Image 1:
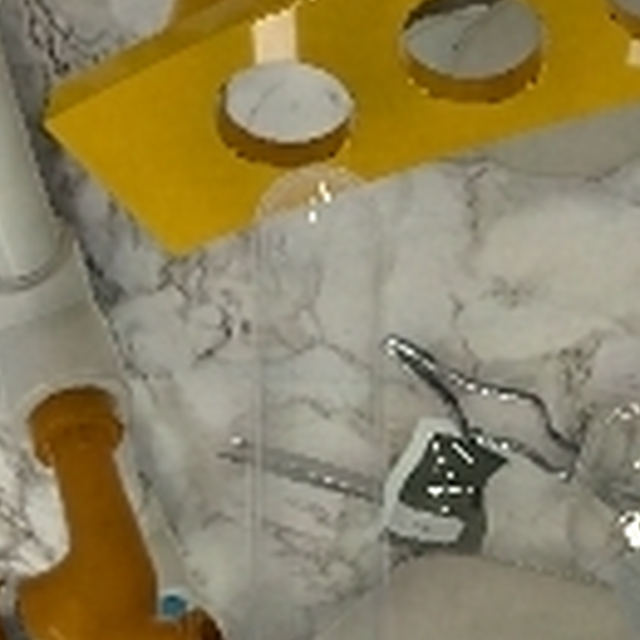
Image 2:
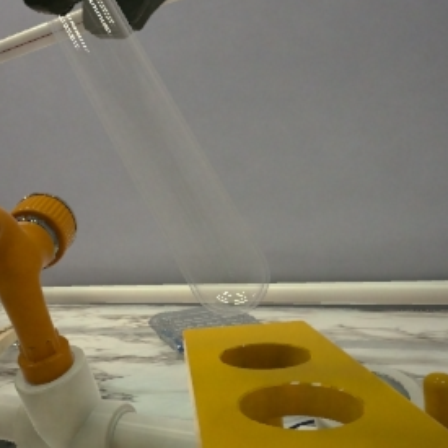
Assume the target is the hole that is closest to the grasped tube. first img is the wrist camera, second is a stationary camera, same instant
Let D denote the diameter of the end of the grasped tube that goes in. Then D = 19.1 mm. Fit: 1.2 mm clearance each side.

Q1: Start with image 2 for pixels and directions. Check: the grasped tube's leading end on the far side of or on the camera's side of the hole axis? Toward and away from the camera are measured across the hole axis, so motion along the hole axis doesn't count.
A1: Camera's side
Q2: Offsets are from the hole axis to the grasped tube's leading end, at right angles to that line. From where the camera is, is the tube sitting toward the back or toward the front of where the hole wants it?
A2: front
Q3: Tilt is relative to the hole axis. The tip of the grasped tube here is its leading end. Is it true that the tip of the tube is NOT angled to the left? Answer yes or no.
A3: yes
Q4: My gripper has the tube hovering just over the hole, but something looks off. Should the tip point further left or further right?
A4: Further left.
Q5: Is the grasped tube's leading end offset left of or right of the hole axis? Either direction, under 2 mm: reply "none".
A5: Left
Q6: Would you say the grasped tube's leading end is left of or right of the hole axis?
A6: Left
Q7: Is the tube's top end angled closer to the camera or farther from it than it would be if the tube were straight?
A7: It's angled farther from the camera.
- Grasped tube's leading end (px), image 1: (321, 170)
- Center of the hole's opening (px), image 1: (284, 117)
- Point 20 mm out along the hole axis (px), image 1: (275, 201)
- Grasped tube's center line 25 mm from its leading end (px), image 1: (318, 327)
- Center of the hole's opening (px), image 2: (264, 355)
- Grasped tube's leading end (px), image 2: (248, 311)
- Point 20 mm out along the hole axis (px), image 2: (256, 275)
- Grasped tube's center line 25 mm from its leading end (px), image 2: (198, 221)
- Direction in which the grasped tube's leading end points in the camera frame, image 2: [0.46, 0.86, -0.21]
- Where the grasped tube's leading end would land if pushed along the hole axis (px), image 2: (253, 362)
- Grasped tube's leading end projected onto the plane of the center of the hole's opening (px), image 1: (324, 121)
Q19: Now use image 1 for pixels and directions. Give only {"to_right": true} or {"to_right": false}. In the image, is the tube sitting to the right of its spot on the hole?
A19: {"to_right": true}
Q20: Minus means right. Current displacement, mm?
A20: -6 mm
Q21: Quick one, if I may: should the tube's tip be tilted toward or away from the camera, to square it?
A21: Away
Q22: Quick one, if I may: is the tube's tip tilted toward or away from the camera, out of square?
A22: Toward
